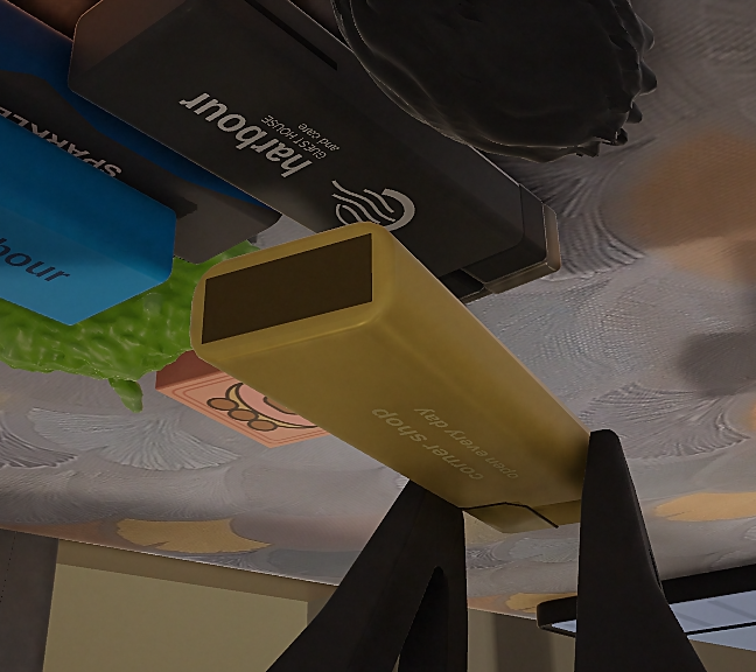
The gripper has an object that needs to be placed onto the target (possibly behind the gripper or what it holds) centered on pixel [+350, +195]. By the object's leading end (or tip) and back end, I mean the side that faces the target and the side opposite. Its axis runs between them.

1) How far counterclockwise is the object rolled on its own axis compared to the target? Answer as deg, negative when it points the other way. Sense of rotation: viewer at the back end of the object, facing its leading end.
-12
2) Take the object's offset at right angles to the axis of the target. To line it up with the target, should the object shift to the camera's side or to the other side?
the camera's side
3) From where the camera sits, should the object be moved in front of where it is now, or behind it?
in front
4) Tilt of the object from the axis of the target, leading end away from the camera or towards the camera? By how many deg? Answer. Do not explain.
Towards, 1 degree
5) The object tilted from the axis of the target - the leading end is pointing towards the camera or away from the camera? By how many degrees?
Towards, 1 degree
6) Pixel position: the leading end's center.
(451, 373)
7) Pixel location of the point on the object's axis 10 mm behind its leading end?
(454, 445)
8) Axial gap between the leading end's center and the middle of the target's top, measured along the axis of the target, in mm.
28.0 mm
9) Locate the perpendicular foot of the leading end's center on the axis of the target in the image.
(351, 374)
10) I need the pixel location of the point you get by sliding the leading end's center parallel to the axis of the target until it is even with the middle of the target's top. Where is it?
(442, 196)
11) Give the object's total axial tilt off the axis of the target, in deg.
1 degree
